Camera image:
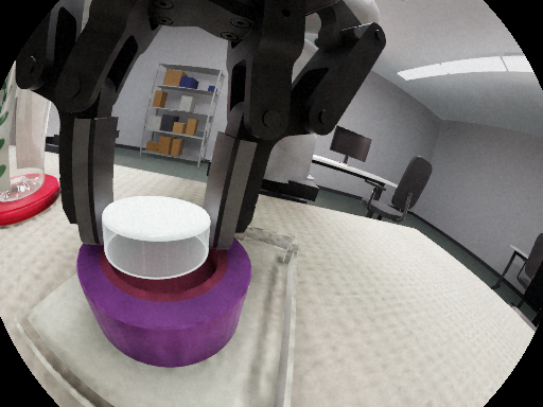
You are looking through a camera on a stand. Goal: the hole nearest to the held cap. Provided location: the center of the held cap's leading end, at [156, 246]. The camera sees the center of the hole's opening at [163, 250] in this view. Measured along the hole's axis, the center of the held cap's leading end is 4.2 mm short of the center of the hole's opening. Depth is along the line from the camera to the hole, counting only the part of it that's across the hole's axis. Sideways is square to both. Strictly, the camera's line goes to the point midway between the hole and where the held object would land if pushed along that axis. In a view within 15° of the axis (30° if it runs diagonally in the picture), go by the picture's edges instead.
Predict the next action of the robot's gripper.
Tilt the held cap's tail end 6° toward the viewer, pivoting on its bottom. Shift the held cap 2.7 mm to the right and 3.5 mm away from the viewer. Then guide it straight in.
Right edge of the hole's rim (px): [217, 249]
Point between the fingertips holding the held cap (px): [156, 219]
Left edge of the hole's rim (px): [109, 247]
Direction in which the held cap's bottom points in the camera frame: [-0.20, 0.95, 0.23]
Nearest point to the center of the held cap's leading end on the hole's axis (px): [163, 240]
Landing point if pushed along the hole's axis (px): [156, 255]
